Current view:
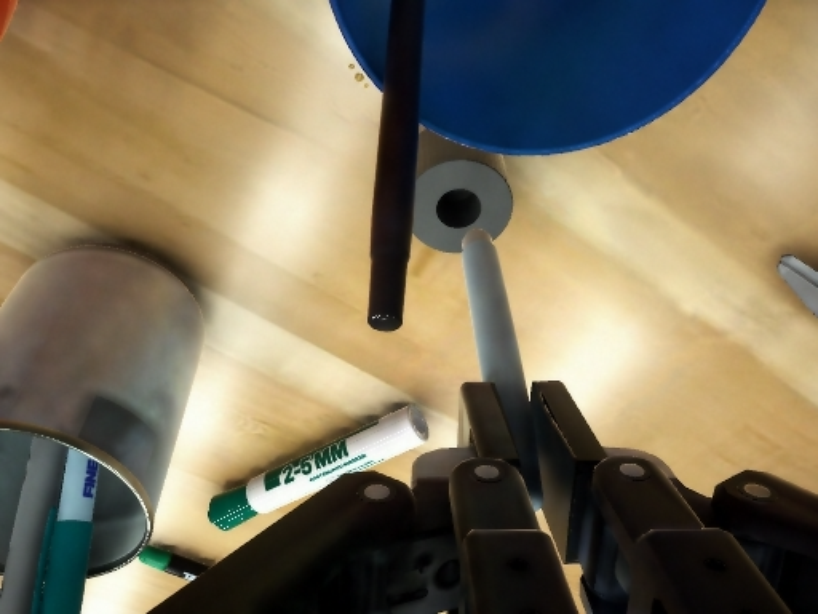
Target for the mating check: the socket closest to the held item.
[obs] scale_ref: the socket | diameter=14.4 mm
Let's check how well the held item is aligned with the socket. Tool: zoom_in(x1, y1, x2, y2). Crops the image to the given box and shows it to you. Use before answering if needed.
zoom_in(370, 140, 560, 330)
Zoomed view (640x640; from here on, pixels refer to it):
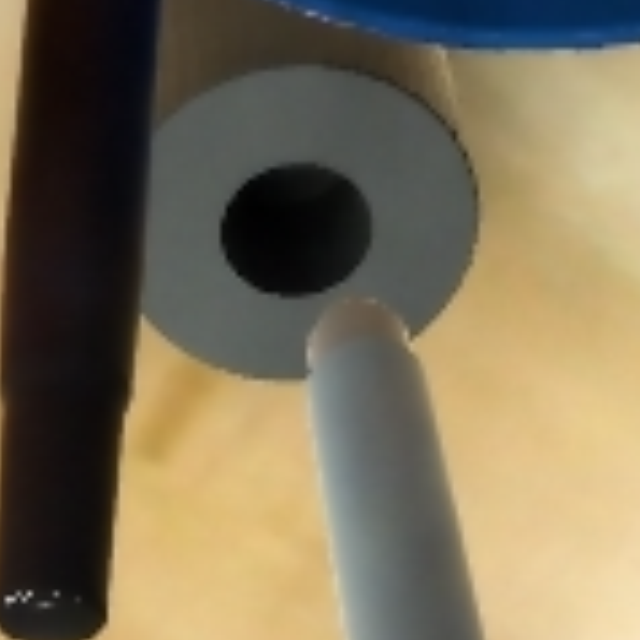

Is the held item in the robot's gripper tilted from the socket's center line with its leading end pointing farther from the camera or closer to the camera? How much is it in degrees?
0 degrees

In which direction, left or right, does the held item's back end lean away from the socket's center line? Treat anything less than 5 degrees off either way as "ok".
ok

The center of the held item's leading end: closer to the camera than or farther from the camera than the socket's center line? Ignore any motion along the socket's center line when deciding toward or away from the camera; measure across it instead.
closer

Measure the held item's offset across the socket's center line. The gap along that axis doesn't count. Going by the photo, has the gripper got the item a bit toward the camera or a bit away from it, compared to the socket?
A bit toward the camera, 2.2 mm.

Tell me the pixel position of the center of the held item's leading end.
(348, 295)

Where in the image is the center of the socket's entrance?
(296, 231)

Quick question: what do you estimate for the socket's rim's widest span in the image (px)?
153 px

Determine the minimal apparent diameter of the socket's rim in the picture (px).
132 px

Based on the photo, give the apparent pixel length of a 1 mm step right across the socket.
10.6

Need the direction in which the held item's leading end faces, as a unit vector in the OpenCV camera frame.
[-0.03, -0.61, 0.79]

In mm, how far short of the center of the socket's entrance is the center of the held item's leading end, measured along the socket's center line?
15.7 mm

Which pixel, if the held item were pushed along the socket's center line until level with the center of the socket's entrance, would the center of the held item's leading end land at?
(334, 205)

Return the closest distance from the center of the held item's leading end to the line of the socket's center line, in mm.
4.5 mm
